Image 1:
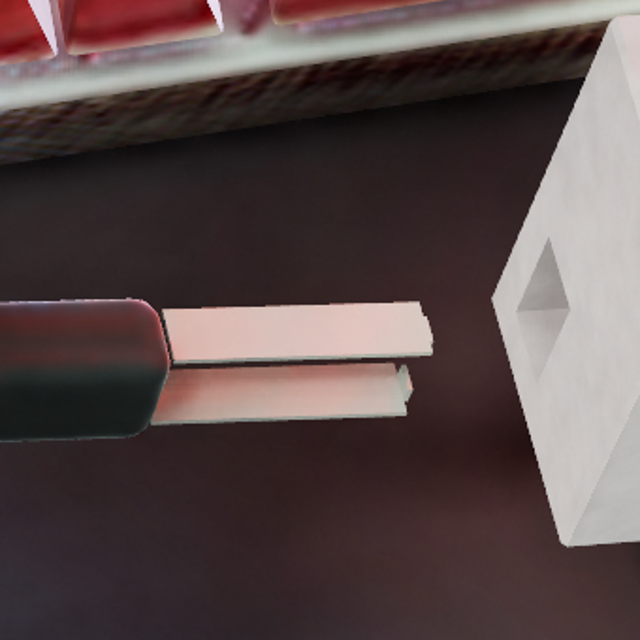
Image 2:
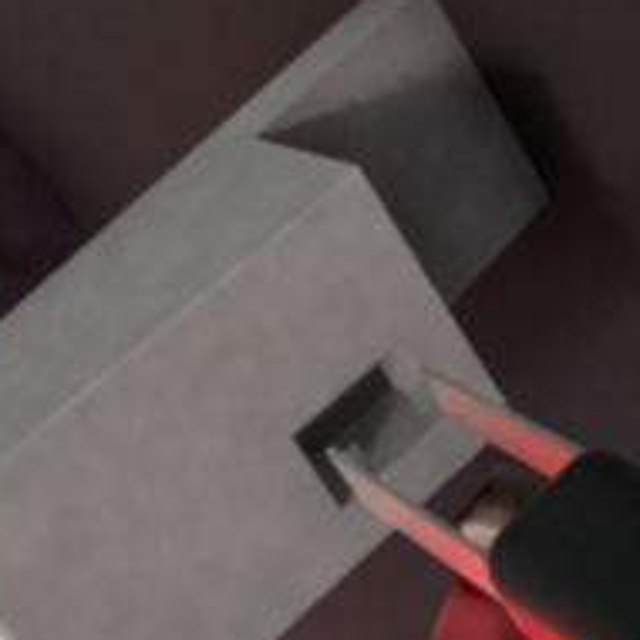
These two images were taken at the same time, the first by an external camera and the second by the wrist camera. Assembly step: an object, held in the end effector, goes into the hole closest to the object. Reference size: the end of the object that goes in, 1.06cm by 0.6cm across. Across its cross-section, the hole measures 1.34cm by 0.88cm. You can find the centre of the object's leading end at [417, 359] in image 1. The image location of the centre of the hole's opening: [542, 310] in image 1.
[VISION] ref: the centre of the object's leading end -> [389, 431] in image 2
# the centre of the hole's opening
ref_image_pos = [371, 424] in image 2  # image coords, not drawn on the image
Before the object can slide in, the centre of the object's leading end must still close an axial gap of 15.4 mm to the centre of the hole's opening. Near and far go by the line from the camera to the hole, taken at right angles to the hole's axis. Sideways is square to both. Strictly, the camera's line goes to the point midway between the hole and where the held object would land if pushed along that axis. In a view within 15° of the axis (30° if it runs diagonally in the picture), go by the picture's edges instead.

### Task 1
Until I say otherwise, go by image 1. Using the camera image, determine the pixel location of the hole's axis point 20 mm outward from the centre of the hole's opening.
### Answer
[351, 323]
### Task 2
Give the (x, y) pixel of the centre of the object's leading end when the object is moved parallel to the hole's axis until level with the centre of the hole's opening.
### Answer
[566, 348]
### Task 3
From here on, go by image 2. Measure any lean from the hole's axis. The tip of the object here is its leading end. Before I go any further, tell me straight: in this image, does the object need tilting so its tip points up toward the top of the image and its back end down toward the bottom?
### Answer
No
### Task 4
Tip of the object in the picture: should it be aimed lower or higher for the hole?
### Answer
lower
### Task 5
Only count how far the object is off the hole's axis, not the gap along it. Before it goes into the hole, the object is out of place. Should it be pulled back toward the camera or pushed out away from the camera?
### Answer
Pushed out
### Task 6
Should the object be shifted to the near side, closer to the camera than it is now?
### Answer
No
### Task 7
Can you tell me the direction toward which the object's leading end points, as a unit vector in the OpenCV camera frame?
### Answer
[-0.47, -0.02, 0.88]
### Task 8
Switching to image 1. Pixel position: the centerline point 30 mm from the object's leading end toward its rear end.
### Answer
[122, 368]
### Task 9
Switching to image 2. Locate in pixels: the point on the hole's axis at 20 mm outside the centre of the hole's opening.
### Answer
[481, 481]
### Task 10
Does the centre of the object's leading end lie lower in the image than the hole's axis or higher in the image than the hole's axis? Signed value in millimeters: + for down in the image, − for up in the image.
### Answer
-0.2
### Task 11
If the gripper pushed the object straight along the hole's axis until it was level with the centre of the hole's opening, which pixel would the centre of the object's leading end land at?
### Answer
[311, 390]
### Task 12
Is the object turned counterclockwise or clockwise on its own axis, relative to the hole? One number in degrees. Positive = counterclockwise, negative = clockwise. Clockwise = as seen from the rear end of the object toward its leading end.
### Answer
+2
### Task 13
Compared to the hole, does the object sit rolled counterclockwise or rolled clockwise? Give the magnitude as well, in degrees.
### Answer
Counterclockwise, 2 deg
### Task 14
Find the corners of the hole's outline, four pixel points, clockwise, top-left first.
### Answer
[291, 436], [402, 339], [448, 412], [340, 511]
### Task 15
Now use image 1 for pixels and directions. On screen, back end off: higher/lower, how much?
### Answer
Higher, 2°
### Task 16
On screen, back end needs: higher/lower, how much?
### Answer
Lower, 2°
